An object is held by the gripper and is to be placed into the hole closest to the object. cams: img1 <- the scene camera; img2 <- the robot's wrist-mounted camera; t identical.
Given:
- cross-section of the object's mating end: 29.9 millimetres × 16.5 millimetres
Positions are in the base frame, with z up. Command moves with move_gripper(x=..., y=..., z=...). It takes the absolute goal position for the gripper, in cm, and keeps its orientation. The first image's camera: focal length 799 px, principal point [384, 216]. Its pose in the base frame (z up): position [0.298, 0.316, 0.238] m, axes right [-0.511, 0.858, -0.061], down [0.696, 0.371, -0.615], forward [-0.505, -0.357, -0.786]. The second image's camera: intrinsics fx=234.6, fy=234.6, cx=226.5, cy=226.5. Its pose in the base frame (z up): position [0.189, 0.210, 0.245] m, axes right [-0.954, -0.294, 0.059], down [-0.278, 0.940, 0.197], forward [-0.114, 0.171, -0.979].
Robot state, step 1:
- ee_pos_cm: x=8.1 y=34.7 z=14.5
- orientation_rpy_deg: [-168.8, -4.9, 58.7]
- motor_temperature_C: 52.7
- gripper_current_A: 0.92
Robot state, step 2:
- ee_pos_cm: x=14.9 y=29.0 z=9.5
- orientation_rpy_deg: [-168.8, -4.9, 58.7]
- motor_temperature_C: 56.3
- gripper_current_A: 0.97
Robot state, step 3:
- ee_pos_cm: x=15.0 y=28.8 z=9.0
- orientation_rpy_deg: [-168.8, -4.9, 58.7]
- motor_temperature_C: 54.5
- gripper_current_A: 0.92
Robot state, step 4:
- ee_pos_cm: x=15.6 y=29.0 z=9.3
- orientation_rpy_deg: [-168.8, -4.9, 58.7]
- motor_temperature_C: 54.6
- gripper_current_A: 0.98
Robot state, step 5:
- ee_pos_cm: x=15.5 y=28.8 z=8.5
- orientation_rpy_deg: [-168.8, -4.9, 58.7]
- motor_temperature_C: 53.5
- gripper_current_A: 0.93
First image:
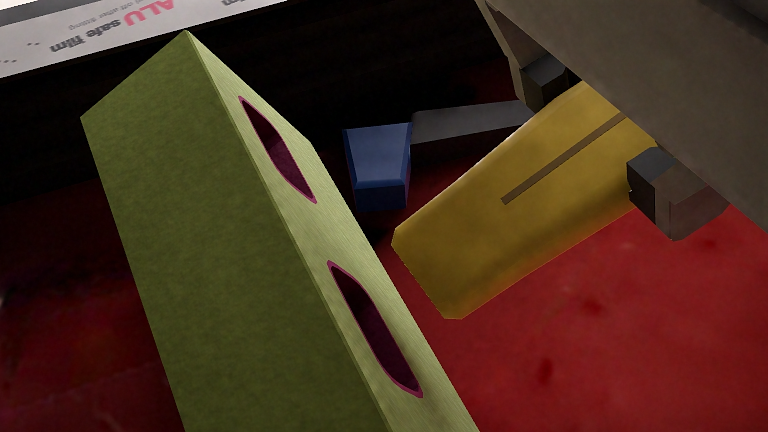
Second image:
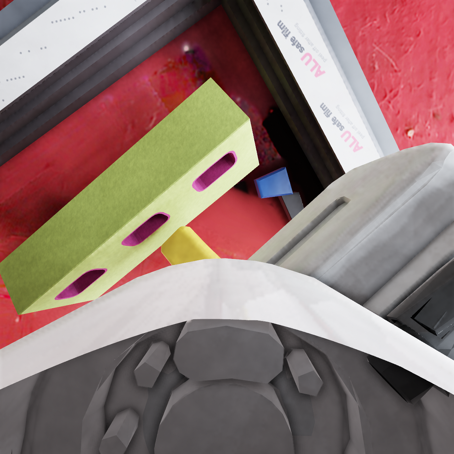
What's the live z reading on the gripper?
8.5
